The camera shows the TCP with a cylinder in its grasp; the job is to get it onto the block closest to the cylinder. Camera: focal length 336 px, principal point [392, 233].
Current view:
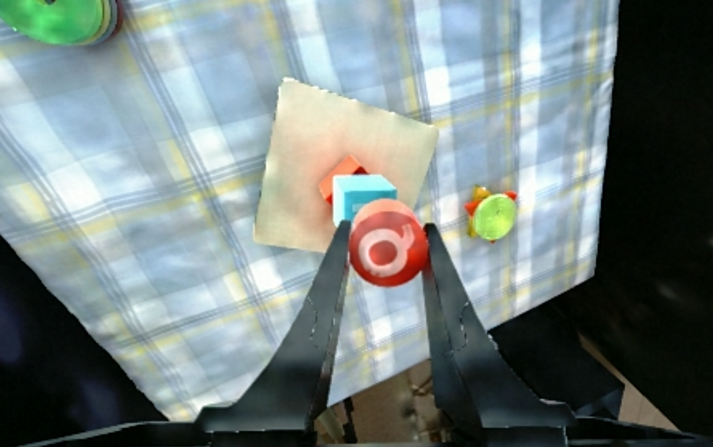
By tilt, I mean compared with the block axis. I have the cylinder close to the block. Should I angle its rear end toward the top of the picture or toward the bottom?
Bottom

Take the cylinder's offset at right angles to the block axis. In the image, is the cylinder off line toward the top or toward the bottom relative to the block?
Toward the top

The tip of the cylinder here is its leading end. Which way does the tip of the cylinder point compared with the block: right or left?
Right

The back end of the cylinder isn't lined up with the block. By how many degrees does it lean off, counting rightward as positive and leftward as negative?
-14°
